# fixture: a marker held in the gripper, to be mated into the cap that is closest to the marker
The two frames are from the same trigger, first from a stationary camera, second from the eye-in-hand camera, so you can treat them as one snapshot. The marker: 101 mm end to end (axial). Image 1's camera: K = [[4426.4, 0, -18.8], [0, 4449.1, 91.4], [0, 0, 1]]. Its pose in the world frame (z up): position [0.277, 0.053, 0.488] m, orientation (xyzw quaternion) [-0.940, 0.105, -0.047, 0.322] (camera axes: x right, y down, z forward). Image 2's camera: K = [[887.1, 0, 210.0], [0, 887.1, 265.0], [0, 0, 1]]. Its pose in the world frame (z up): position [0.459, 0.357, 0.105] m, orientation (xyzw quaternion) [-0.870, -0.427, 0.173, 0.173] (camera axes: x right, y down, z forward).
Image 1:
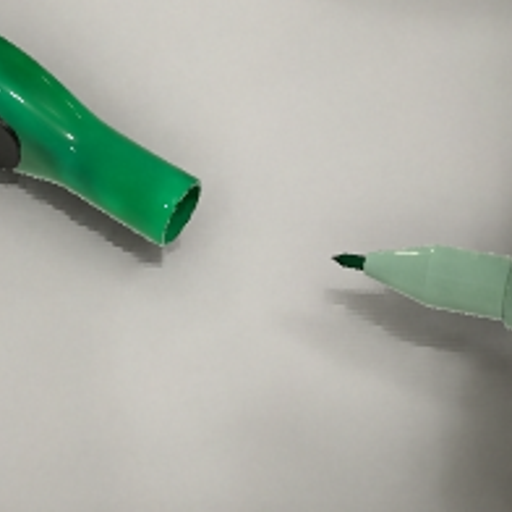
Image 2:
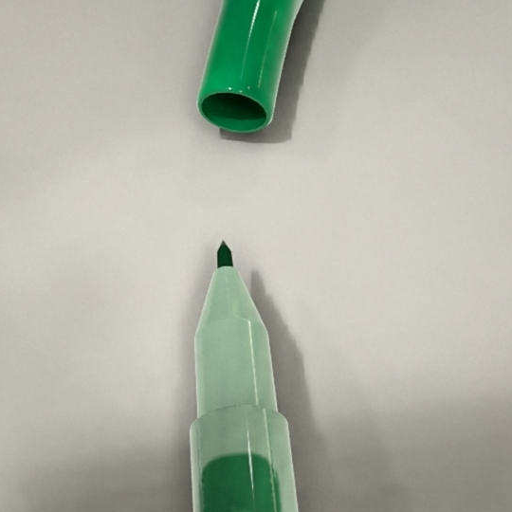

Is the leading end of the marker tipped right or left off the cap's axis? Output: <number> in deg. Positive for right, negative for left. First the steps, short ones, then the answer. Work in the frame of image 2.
Leading end at (223, 239)
30 mm back along its center line: (242, 473)
If it were straight, that would be at (171, 486)
The difference has a component of 64.2 px right
At about 9.53 px/mm, that's 64.2 / 9.53 = 6.7 mm
Its rear end leans asin(6.7 / 30) = 13° that way, so its leading end points left
Answer: -13

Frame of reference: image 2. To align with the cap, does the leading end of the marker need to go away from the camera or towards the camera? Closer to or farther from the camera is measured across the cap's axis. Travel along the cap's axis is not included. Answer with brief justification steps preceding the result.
Image 2: leading end at (223, 239), cap at (233, 112)
Image 1: leading end at (329, 257), cap at (181, 214)
Let g be the gap along the axis, d the offset away from image 2's camera, and s the offset to the right in image 2
s ≈ 2.1 mm
In image 2 it looks 15.2 mm out along the axis: 0.85 g + 0.53 d - 0.01 s = 15.2
In image 1 it looks -4.9 mm across the axis (down is positive): 0.73 d - 0.68 s = -4.9
Solving: g = 20.9 mm, d = -4.8 mm
Answer: away

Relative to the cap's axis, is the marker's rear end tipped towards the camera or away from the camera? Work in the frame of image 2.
towards

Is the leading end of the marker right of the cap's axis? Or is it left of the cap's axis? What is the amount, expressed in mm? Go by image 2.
2.1 mm right
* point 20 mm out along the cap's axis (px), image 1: (307, 287)
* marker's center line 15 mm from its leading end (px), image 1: (439, 276)
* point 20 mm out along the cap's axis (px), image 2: (204, 244)
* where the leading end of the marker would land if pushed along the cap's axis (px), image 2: (253, 96)
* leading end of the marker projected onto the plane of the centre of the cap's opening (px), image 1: (197, 181)

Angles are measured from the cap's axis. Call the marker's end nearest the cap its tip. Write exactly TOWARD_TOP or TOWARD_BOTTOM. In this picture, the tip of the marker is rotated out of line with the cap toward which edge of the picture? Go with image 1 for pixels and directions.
TOWARD_BOTTOM

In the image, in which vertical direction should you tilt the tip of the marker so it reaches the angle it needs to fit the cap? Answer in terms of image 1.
Up
